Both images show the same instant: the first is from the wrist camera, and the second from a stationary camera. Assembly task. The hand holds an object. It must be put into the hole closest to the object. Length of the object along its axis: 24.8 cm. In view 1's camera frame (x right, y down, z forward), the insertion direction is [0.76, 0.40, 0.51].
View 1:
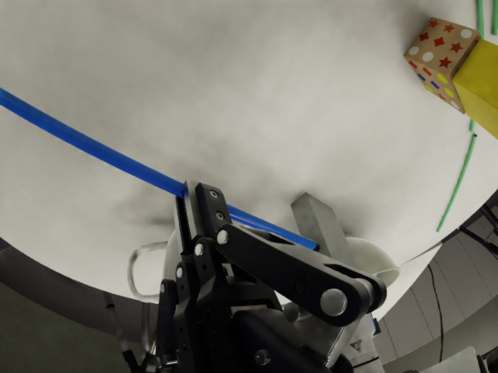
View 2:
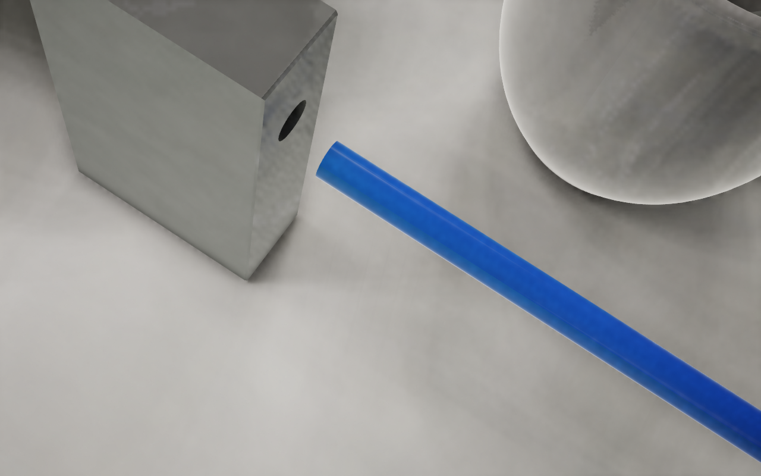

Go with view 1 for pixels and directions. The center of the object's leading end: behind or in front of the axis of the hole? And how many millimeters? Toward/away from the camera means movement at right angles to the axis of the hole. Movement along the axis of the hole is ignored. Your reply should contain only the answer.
in front, 3.6 mm
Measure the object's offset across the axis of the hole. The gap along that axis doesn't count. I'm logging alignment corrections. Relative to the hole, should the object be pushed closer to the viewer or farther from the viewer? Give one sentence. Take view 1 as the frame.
It should be pushed farther from the viewer.
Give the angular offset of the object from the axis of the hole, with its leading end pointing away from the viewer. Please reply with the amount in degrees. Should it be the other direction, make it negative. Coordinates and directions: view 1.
1
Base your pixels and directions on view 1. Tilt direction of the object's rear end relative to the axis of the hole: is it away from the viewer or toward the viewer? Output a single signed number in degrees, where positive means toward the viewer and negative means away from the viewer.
1
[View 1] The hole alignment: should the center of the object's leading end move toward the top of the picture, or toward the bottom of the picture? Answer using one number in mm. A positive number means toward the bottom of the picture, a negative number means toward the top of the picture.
1.8
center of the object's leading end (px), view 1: [312, 245]
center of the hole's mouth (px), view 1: [315, 248]
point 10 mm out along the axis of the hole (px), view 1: [309, 246]
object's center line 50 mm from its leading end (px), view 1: [272, 229]
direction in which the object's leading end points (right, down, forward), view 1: [0.75, 0.40, 0.52]
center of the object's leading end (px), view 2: [326, 158]
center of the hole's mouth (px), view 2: [292, 120]
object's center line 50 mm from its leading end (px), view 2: [548, 302]
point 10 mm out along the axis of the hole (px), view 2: [335, 147]
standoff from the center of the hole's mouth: 10.2 mm
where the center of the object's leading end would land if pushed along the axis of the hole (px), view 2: [282, 130]
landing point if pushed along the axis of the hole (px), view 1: [319, 248]
